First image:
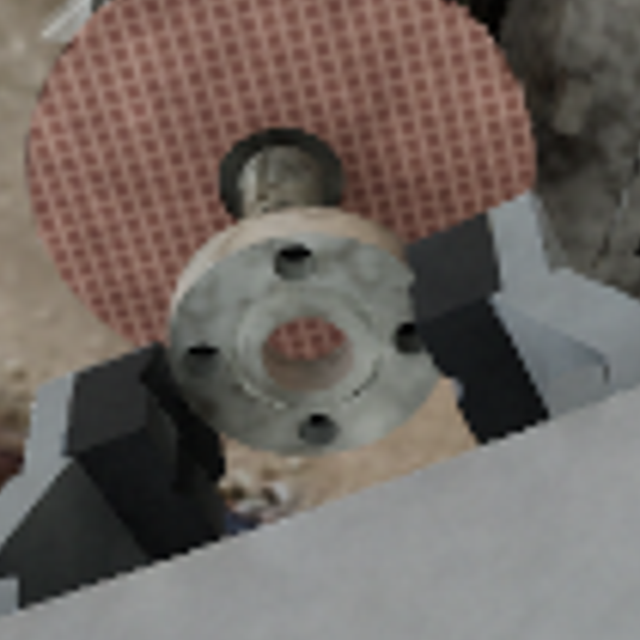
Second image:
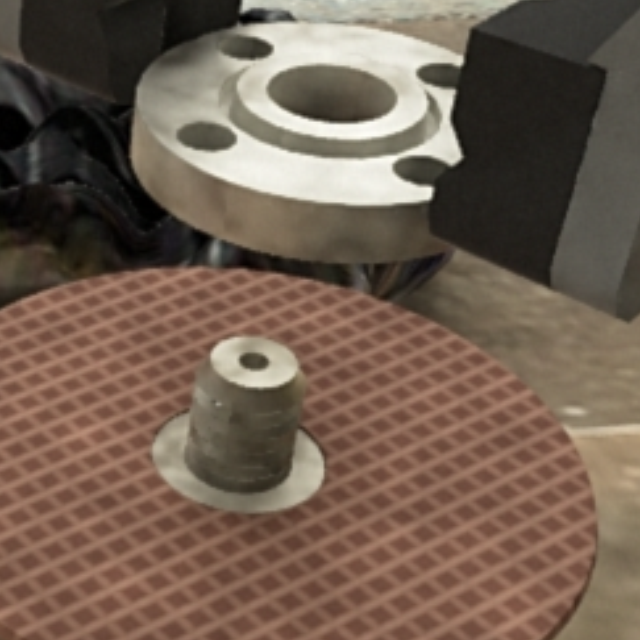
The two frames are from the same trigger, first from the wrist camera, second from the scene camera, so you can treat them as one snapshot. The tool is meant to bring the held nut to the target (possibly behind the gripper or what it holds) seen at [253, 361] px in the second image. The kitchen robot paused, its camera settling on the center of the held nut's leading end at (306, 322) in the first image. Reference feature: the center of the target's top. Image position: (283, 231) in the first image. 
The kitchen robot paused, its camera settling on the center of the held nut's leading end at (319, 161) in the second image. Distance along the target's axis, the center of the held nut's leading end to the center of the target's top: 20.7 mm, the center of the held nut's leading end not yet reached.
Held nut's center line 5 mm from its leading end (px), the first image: (307, 350)
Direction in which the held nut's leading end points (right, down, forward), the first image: [-0.08, -0.53, 0.85]
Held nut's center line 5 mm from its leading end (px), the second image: (329, 105)
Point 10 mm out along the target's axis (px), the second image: (269, 266)
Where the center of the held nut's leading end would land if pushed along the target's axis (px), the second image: (281, 370)
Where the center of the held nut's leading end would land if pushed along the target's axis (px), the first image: (300, 219)
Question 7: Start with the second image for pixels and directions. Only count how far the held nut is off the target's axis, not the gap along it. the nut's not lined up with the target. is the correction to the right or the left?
to the left
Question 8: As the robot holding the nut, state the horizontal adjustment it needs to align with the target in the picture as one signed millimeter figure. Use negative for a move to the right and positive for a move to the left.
+2.5 mm
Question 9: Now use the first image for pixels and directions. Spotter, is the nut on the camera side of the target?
Yes
